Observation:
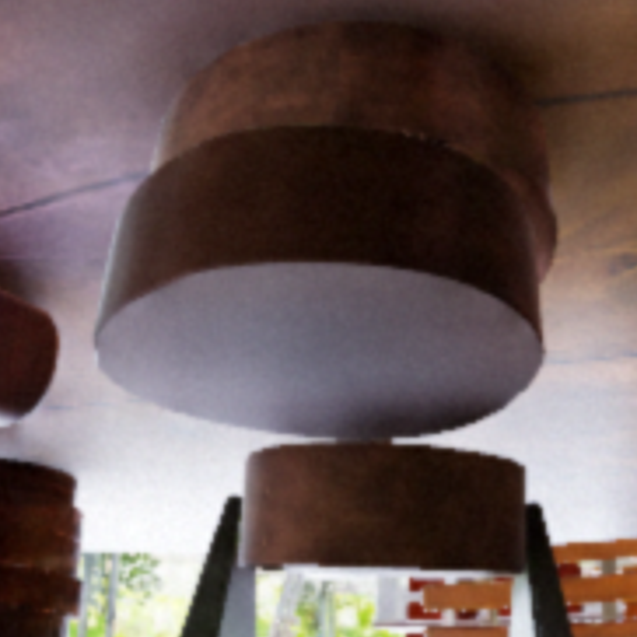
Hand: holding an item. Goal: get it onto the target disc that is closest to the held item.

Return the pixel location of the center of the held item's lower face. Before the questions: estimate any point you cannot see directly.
[383, 471]
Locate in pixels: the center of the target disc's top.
[326, 376]
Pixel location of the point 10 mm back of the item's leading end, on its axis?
[381, 526]
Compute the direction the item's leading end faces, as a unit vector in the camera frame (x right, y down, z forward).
[0.03, -0.96, 0.29]
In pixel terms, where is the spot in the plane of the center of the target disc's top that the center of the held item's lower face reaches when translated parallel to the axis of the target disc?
[383, 443]
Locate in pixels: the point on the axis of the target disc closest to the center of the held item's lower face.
[325, 412]
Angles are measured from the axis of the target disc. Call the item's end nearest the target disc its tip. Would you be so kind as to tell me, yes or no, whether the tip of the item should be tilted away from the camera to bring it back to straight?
Yes
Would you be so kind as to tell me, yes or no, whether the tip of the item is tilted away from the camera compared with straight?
No
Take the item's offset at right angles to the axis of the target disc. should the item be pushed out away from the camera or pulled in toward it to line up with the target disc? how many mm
pulled in toward the camera, 34.2 mm
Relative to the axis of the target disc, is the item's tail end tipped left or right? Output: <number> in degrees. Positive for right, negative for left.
-1
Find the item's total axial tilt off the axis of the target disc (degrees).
5°
